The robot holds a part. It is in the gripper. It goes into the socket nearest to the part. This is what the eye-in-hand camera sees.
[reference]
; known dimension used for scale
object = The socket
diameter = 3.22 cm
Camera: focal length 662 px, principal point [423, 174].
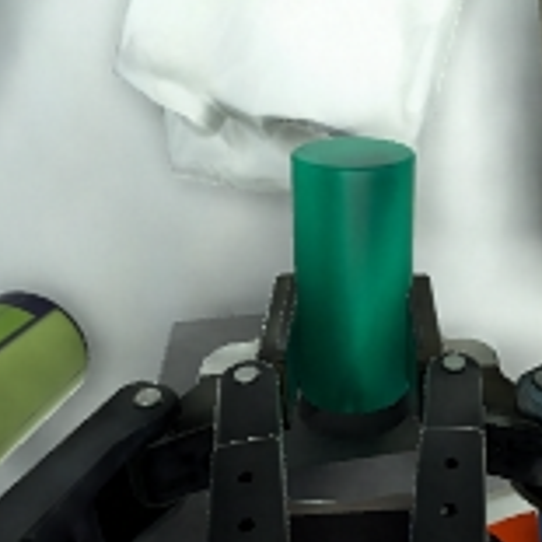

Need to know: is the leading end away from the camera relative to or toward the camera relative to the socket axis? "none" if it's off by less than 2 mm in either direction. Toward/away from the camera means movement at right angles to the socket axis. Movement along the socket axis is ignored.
none
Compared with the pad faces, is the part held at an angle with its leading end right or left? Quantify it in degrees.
1° left
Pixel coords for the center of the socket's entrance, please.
[354, 401]
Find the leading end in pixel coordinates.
[354, 380]
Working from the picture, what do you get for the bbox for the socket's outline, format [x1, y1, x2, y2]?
[296, 369, 411, 440]
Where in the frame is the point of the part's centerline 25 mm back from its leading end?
[354, 299]
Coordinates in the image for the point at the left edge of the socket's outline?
[296, 404]
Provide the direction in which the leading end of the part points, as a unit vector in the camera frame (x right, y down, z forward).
[-0.02, 0.96, 0.29]
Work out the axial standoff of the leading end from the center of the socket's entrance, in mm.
7.0
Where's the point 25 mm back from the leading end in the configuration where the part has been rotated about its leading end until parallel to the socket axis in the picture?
[353, 299]
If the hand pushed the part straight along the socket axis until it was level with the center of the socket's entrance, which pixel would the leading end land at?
[355, 401]
